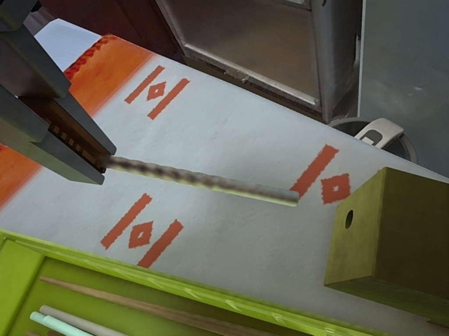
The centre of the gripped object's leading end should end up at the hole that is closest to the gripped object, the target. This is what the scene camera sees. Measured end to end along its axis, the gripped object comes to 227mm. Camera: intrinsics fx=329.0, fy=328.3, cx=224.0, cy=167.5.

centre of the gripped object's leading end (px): (298, 199)
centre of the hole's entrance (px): (349, 219)
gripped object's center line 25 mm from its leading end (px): (233, 186)
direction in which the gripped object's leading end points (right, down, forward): [0.97, 0.19, -0.12]
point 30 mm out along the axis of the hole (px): (271, 196)
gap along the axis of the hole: 0.0203 m
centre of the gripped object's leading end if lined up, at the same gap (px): (296, 204)
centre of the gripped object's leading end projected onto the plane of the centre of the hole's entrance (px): (351, 215)
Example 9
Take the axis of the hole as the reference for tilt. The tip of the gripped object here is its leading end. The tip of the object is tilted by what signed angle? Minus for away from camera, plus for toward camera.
+2°
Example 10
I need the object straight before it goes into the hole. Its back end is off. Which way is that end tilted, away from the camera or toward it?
Away from the camera.
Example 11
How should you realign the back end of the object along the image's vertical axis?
Tilt it up
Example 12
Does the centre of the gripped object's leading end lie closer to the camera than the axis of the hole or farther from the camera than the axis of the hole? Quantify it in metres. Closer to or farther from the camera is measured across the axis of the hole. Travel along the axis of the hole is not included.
0.0015 m closer
